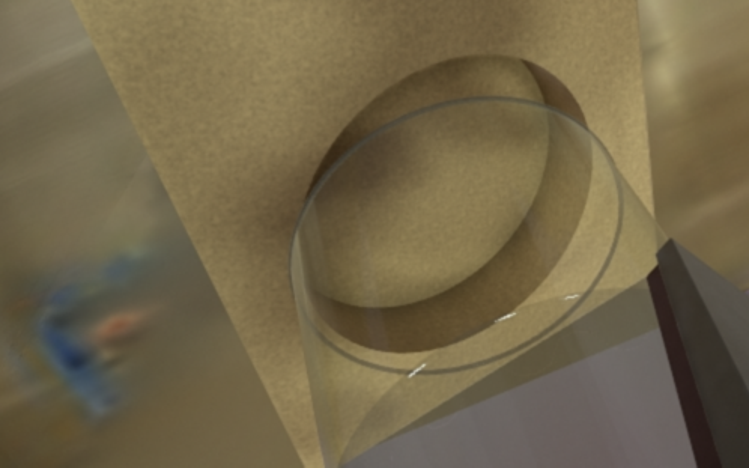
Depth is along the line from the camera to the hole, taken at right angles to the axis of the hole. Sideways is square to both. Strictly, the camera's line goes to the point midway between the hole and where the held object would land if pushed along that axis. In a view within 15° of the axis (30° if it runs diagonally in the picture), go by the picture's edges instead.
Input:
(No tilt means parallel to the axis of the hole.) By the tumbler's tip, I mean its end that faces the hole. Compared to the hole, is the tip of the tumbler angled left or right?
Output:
Right.
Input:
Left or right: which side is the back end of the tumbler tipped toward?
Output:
Left
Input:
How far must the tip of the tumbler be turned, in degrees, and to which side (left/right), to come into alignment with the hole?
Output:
13.8 degrees, left
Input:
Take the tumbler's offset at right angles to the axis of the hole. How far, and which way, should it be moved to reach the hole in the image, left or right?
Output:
4.7 mm right
